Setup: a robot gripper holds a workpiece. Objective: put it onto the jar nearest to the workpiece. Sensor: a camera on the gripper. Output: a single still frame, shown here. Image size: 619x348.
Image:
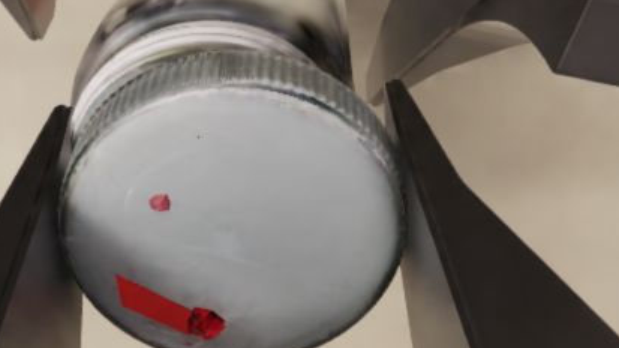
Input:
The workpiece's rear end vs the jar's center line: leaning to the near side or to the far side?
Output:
far side
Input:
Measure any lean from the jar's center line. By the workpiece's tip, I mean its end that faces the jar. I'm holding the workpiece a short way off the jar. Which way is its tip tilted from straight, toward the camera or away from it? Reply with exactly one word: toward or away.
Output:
toward
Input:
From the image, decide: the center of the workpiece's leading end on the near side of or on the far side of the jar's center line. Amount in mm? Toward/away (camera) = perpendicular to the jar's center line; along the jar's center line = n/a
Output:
1 mm to the far side
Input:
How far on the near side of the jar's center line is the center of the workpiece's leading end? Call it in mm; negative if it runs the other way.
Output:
-1
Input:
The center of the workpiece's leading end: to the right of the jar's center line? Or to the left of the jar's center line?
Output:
right
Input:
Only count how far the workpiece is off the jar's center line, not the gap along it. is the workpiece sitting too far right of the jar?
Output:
yes
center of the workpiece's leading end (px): x=237, y=193
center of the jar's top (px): x=208, y=172
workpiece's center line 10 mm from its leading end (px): x=233, y=234
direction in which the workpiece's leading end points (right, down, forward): [-0.03, -0.41, 0.91]
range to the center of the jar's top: 17.0 cm
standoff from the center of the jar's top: 4 mm
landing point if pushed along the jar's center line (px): x=238, y=180
